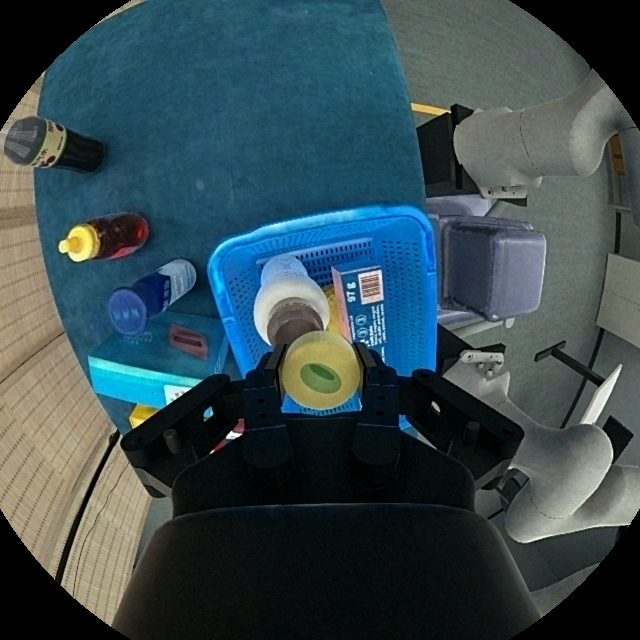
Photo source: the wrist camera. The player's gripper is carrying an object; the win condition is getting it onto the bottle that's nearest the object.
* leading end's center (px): (320, 363)
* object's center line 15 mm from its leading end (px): (320, 376)
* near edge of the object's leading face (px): (312, 330)
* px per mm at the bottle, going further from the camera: 1.3
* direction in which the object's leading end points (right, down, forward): [-0.01, -0.28, 0.96]
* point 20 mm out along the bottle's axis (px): (301, 354)
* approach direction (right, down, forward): [-0.18, -0.35, 0.92]
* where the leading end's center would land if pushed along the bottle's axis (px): (312, 339)
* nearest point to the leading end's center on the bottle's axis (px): (303, 364)
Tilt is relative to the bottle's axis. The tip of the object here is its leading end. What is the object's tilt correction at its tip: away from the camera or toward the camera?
The tip needs 7° toward the camera.
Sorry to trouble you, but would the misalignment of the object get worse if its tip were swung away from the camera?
Yes
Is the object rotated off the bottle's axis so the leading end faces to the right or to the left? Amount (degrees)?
right, 8°
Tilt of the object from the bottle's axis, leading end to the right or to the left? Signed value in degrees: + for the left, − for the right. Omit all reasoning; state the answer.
-8
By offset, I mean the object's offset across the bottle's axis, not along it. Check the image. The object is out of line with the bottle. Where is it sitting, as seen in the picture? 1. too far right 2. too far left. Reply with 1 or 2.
1
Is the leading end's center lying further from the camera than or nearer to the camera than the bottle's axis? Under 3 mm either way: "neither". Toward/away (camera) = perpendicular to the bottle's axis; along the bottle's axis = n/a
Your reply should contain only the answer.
neither
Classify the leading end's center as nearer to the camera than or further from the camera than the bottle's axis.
further
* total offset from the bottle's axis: 9.8 mm
